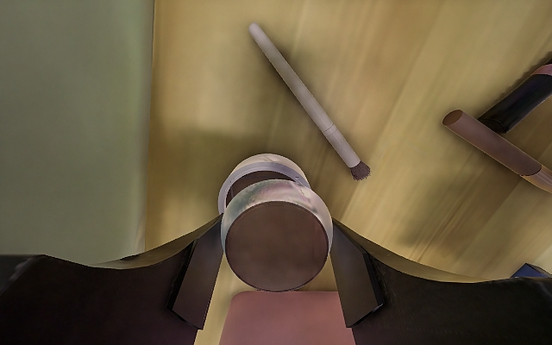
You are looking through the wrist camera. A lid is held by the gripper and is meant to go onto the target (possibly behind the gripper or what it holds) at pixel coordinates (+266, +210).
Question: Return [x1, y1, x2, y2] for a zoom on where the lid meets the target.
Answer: [200, 130, 390, 320]
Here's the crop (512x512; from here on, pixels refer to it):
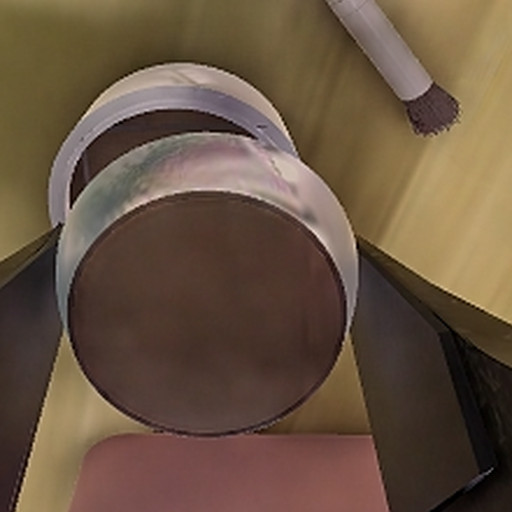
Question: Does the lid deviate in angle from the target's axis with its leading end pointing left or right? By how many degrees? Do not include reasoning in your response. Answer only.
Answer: 0 degrees
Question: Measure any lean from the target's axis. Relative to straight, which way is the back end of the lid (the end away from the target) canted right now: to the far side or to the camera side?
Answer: Camera side
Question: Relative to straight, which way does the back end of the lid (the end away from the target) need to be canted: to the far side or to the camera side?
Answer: Far side
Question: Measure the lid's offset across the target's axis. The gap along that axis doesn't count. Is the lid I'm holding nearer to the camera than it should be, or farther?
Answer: It's farther than it should be.
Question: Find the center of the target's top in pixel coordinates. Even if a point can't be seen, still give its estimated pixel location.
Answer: (178, 215)
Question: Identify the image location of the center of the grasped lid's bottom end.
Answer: (206, 277)
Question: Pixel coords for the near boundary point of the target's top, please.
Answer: (184, 101)
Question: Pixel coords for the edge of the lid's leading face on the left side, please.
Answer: (55, 268)
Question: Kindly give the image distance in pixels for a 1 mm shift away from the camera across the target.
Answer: 3.0
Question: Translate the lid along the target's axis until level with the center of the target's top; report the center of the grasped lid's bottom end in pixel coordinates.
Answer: (207, 231)
